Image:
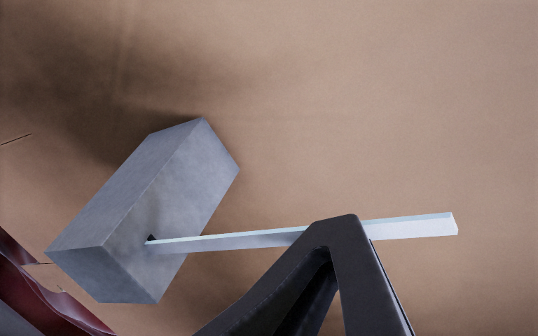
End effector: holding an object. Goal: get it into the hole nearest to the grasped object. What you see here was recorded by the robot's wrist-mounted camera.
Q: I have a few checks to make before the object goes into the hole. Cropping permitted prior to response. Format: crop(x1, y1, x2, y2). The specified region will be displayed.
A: crop(120, 190, 220, 290)
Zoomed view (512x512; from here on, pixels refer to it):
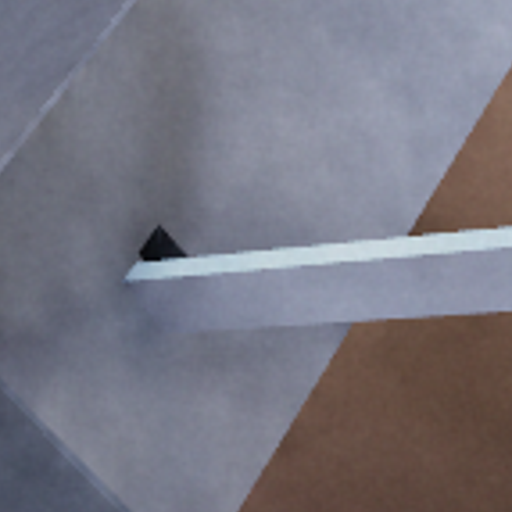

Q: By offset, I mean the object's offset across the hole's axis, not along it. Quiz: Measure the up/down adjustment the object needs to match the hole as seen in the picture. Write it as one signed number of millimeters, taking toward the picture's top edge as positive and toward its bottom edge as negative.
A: +2 mm

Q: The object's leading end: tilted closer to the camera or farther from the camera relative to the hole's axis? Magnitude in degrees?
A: farther, 1 deg

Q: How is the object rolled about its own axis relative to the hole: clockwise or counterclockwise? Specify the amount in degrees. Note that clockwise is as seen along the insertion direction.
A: clockwise, 3 deg

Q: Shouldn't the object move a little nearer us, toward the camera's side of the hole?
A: No
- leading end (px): (151, 298)
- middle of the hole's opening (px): (175, 268)
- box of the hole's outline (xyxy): [137, 223, 211, 312]
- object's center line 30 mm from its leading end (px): (412, 277)
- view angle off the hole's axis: 39 deg
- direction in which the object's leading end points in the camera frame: [-0.79, 0.16, 0.59]
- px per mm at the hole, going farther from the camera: 9.9

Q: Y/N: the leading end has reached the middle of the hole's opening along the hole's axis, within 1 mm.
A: yes
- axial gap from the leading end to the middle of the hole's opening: 0 mm
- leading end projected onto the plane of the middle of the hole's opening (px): (150, 298)
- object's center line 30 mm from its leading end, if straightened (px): (416, 272)
